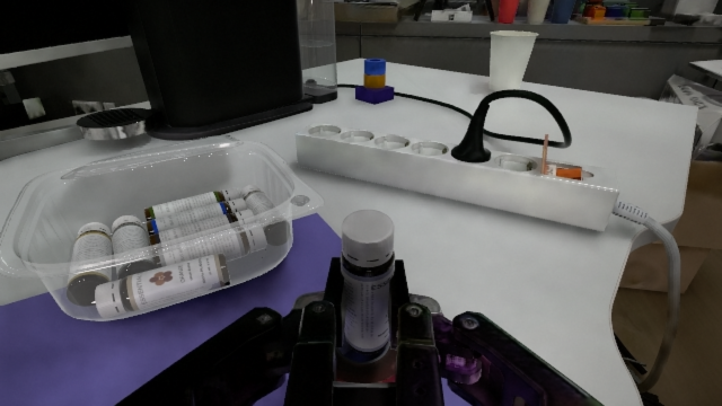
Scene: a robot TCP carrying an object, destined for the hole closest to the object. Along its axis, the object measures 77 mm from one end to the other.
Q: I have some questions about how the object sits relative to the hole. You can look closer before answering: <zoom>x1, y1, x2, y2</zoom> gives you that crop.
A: <zoom>280, 176, 510, 406</zoom>
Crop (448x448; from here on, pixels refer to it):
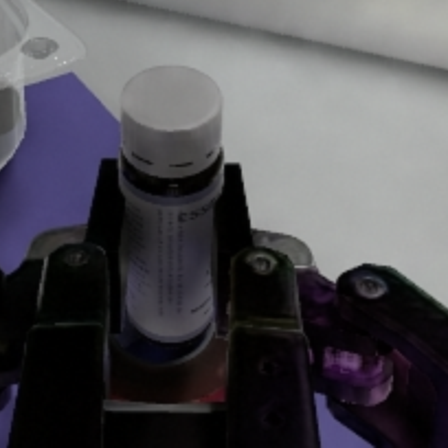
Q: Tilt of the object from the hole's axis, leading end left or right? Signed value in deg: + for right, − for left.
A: 0
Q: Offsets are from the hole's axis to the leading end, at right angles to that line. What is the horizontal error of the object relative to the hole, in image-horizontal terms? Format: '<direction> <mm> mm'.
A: right 2.3 mm
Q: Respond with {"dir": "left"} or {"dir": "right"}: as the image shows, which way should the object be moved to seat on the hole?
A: {"dir": "left"}
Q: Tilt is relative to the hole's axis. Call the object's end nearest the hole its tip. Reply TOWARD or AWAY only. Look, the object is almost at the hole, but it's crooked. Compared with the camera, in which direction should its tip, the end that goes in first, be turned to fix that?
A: TOWARD
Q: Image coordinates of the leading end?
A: [170, 310]
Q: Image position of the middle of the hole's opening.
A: [161, 317]
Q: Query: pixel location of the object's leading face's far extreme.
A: [170, 274]
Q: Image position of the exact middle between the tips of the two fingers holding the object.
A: [171, 196]
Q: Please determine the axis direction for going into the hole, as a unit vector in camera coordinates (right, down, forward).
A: [0.00, 0.86, 0.51]
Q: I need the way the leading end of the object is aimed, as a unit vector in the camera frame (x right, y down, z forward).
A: [0.01, 0.80, 0.61]
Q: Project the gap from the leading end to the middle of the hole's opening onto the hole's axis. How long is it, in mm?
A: 2.2 mm
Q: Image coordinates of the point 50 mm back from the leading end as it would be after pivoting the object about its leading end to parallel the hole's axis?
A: [172, 166]
